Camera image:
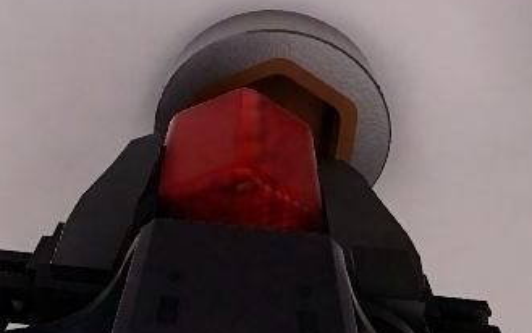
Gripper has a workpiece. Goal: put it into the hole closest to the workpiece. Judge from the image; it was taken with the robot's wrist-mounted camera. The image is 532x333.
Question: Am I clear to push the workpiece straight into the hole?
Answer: No. Move the workpiece 9.2 mm right and 3.1 mm away from the camera. Then slide it straight in.
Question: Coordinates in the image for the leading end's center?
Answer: (238, 153)
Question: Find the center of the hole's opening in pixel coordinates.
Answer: (269, 140)
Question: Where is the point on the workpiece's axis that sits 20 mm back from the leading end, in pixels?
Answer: (235, 194)
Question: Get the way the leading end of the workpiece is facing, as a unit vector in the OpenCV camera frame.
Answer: [0.10, -0.40, 0.91]
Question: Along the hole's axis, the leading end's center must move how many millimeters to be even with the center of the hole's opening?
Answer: 13.6 mm
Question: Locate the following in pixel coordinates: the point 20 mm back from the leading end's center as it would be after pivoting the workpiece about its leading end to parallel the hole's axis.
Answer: (235, 194)
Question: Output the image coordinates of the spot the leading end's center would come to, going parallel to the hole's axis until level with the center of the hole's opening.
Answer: (240, 130)
